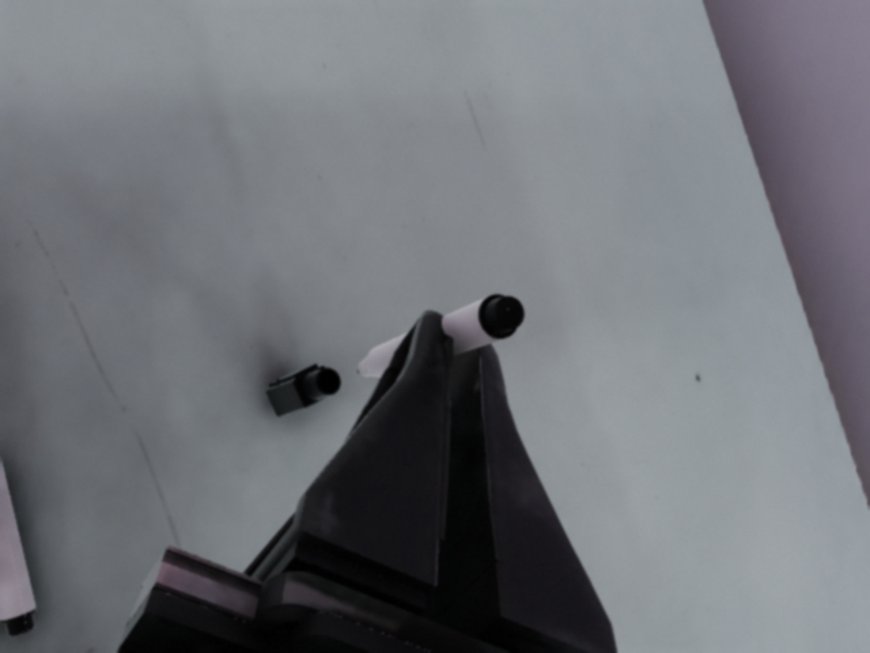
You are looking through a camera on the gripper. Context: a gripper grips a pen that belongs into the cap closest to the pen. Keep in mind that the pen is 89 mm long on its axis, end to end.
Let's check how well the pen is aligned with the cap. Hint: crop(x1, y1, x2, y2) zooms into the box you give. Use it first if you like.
crop(250, 270, 450, 470)
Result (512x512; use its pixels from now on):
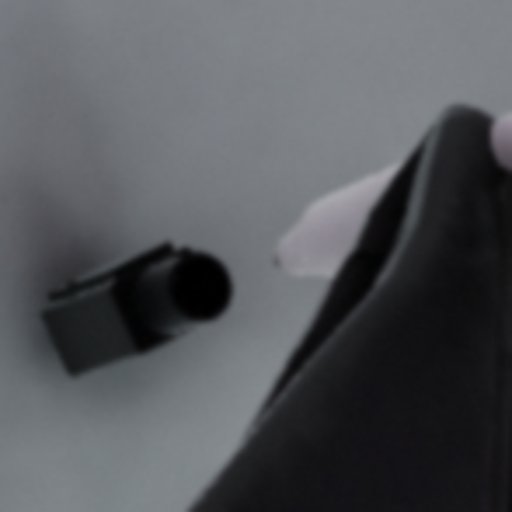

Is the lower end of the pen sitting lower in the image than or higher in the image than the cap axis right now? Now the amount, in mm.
Lower, 0.3 mm

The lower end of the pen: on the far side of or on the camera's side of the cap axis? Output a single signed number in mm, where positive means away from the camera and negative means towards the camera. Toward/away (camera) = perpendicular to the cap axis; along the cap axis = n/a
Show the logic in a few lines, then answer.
Leading end at (281, 259), cap at (201, 286)
Gap along the axis ≈ 26.5 mm
Pushed straight in, it lands at (178, 297)
Its miss has a component of 24.9 px towards the camera
Scale that way ≈ 6.93 px/mm
Offset = 24.9 / 6.93 = 3.6 mm
Answer: -3.6

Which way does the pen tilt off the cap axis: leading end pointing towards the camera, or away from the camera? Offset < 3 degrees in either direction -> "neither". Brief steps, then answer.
Leading end at (281, 259)
20 mm back along its center line: (343, 235)
If it were straight, that would be at (371, 226)
The difference has a component of 28.3 px towards the camera
At about 7.68 px/mm, that's 28.3 / 7.68 = 3.7 mm
Its back end leans asin(3.7 / 20) = 11° that way, so its leading end points away from the camera
Answer: Away

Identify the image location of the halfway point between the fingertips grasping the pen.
(439, 241)

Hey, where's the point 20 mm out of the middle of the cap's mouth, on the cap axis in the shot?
(277, 258)

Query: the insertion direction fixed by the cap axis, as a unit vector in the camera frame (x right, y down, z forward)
[-0.57, 0.23, 0.79]

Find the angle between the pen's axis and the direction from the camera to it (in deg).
21 degrees

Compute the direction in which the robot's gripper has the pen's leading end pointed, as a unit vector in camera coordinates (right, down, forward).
[-0.42, 0.18, 0.89]

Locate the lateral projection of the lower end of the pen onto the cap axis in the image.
(304, 248)
